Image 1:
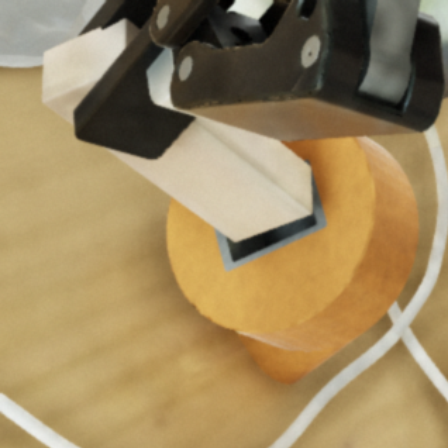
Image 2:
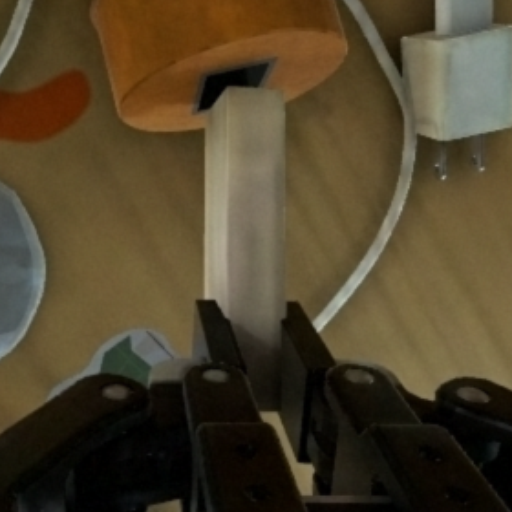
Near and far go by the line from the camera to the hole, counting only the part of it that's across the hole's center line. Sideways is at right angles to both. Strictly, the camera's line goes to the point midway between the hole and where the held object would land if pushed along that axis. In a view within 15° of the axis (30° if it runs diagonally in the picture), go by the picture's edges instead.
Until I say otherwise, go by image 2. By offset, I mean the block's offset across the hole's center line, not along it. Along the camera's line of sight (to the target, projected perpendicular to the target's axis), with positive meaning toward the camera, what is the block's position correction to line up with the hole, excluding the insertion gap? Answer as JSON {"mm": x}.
{"mm": -4.6}

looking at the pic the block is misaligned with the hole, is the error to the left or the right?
to the right

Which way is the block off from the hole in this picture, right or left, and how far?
Right, 1.8 mm

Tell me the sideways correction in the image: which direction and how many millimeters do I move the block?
Left, 1.8 mm

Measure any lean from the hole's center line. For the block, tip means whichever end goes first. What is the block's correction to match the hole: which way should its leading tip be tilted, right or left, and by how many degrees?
Left, 14 degrees

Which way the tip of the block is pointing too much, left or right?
It points too much to the right.

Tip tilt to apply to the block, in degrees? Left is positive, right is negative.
+14°
